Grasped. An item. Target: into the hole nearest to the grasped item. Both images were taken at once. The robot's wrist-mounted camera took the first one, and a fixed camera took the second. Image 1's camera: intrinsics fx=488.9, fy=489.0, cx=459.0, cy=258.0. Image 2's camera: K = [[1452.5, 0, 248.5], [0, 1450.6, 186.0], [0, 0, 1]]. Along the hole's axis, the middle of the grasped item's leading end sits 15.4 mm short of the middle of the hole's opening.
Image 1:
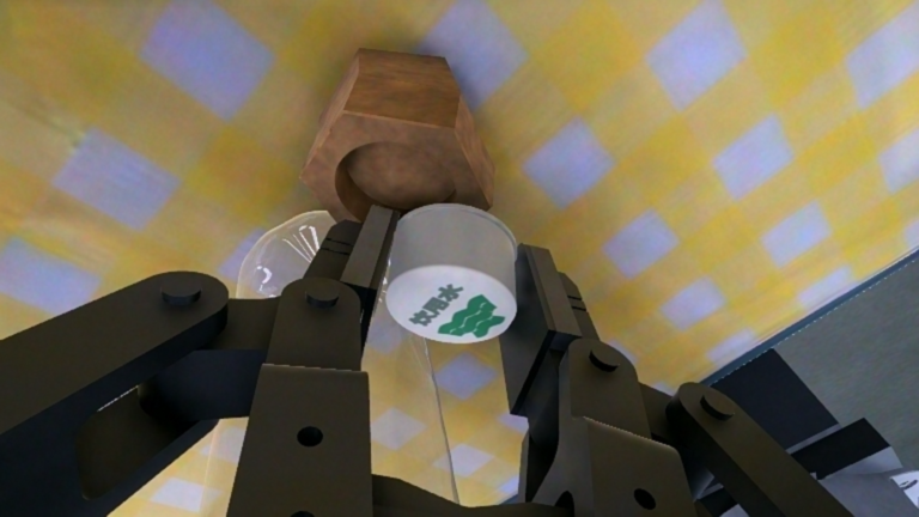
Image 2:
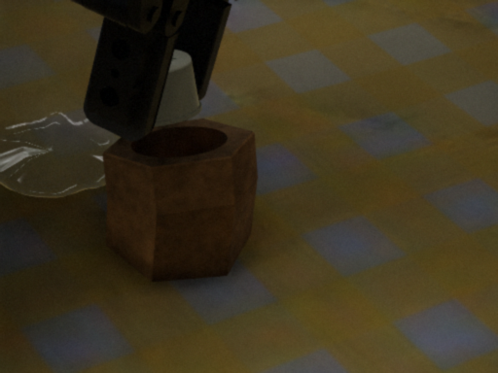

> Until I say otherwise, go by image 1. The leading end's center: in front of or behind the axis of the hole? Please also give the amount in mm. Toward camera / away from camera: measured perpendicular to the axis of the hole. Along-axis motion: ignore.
0 mm
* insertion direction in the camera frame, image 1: [0.09, -0.76, 0.65]
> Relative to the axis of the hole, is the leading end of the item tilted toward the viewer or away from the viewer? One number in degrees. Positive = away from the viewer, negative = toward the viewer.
-1
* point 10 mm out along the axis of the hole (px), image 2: [176, 113]
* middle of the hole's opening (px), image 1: [395, 192]
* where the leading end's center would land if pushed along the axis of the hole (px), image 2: [158, 158]
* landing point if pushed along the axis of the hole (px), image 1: [459, 205]
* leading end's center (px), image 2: [153, 113]
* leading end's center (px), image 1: [453, 248]
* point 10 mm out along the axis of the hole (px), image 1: [388, 219]
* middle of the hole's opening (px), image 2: [179, 141]
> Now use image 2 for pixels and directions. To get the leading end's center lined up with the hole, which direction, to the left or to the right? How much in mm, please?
right, 7 mm
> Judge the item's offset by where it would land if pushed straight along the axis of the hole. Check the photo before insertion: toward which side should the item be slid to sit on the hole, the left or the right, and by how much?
The right, 7 mm
